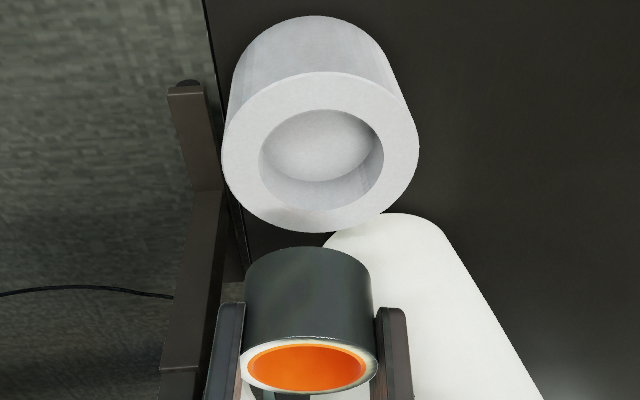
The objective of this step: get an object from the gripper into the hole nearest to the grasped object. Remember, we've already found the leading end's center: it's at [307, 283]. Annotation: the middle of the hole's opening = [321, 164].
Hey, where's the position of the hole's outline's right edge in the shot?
[384, 159]
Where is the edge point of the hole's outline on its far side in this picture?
[324, 210]
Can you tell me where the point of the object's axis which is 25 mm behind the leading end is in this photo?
[306, 369]
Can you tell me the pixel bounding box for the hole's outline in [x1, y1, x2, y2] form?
[257, 109, 383, 210]
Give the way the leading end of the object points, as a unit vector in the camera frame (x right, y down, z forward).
[-0.01, -0.74, 0.67]
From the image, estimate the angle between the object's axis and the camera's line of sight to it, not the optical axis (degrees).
58 degrees
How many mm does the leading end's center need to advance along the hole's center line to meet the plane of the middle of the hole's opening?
24.9 mm
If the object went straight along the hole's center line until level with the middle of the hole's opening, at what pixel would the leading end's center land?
[304, 222]
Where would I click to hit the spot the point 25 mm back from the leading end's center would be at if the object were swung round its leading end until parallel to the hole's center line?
[313, 364]
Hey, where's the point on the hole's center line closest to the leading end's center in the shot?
[328, 223]
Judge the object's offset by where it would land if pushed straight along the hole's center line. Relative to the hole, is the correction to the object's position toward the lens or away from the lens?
Toward the lens
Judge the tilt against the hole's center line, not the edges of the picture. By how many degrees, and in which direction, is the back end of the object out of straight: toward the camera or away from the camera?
6°, away from the camera
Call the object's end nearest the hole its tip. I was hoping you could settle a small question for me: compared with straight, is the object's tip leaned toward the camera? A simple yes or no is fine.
Yes
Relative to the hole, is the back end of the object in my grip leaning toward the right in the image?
No
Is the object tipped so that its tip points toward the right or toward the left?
Its tip points toward the right.
